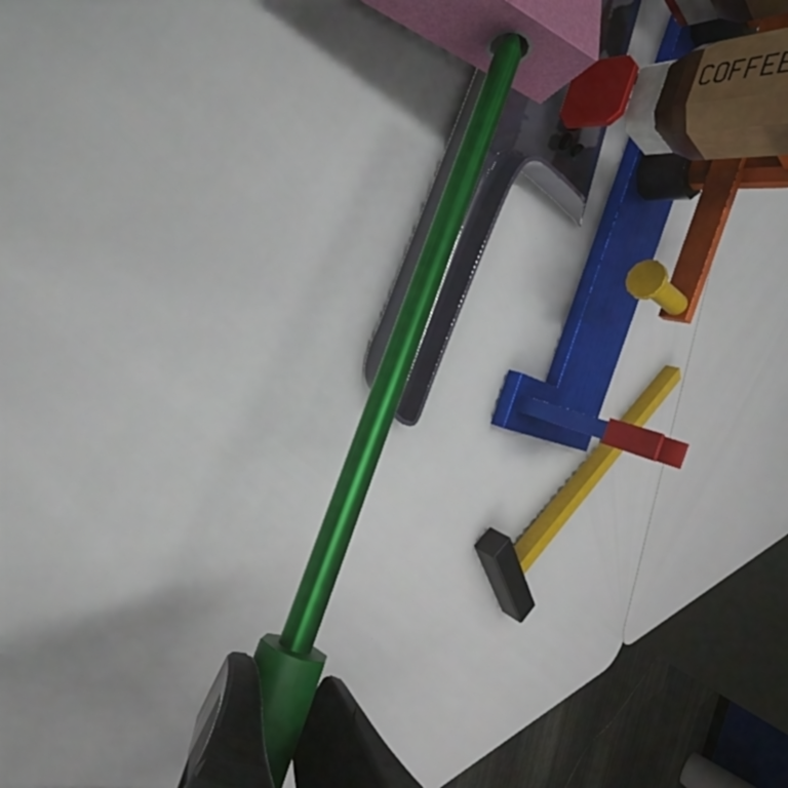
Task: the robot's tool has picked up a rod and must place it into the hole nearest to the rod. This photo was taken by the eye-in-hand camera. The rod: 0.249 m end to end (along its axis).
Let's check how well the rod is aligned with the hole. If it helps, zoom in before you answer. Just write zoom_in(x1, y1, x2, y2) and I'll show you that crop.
zoom_in(420, 0, 580, 160)
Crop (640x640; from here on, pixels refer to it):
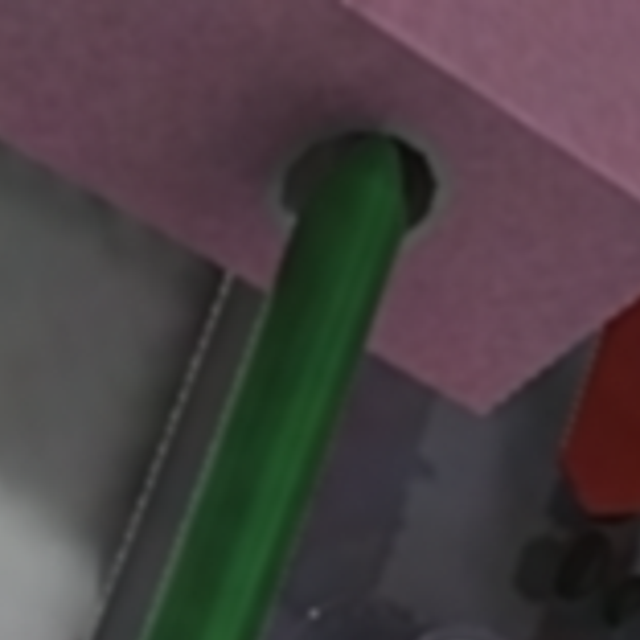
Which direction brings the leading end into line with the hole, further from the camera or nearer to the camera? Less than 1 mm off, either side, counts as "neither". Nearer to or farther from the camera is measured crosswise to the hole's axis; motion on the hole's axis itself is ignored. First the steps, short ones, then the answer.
Leading end at (379, 147), hole at (358, 192)
Gap along the axis ≈ 3.1 mm
Pushed straight in, it lands at (382, 116)
Its miss has a component of 76.8 px nearer to the camera
Scale that way ≈ 9.18 px/mm
Offset = 76.8 / 9.18 = 8.4 mm
So: Further
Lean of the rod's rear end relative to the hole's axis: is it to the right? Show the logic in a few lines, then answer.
Leading end at (379, 147)
30 mm back along its center line: (275, 435)
If it were straight, that would be at (352, 461)
The difference has a component of 79.1 px to the left
At about 12.25 px/mm, that's 79.1 / 12.25 = 6.5 mm
Its rear end leans asin(6.5 / 30) = 13° that way, so its leading end points to the right
So: No
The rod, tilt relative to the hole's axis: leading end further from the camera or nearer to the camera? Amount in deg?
4 degrees further
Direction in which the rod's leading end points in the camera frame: [0.33, -0.92, 0.21]
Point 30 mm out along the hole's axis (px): (332, 493)
